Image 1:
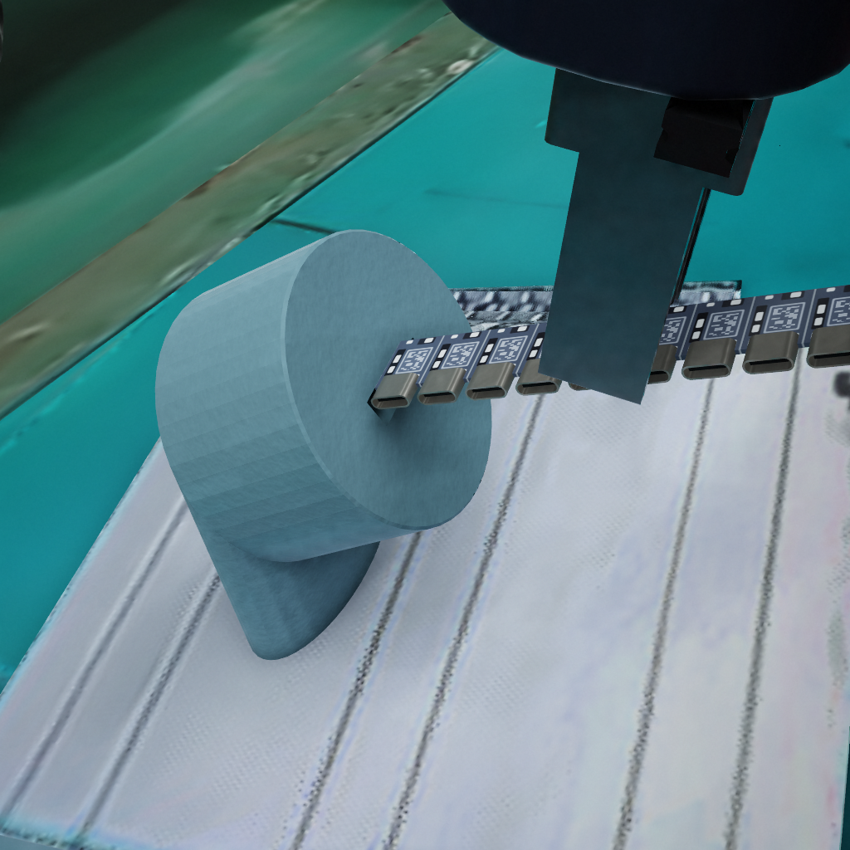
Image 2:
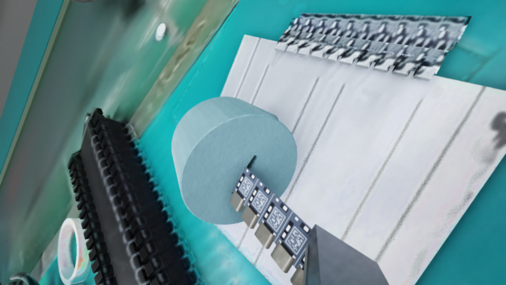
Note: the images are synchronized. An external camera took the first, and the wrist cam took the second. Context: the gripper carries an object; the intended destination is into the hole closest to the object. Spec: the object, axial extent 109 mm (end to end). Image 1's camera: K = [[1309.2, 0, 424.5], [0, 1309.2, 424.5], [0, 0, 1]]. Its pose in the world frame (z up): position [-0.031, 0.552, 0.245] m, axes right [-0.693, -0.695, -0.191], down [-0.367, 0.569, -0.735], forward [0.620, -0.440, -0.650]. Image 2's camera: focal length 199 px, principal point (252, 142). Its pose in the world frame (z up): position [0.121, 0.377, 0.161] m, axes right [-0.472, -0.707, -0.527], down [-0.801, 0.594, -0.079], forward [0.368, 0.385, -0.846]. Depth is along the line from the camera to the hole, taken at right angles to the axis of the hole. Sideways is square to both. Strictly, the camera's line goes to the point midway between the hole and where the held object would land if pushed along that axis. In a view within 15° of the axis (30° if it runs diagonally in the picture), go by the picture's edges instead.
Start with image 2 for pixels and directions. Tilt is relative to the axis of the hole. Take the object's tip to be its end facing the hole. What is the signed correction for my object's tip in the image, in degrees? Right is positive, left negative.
7°

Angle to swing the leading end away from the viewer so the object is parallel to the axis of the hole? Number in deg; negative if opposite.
10

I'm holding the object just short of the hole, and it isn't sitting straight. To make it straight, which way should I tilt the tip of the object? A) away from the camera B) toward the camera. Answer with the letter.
A
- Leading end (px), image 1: (384, 373)
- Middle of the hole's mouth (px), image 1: (396, 376)
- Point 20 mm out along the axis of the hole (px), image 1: (470, 351)
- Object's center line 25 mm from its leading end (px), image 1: (491, 360)
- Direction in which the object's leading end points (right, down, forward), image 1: [-0.85, 0.08, 0.51]
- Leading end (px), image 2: (237, 183)
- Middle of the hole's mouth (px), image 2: (246, 175)
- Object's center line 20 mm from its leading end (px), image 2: (261, 209)
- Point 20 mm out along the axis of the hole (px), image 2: (264, 199)
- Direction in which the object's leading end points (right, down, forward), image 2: [-0.59, -0.44, 0.68]
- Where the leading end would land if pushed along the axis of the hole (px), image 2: (236, 180)
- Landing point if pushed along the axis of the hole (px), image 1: (377, 375)
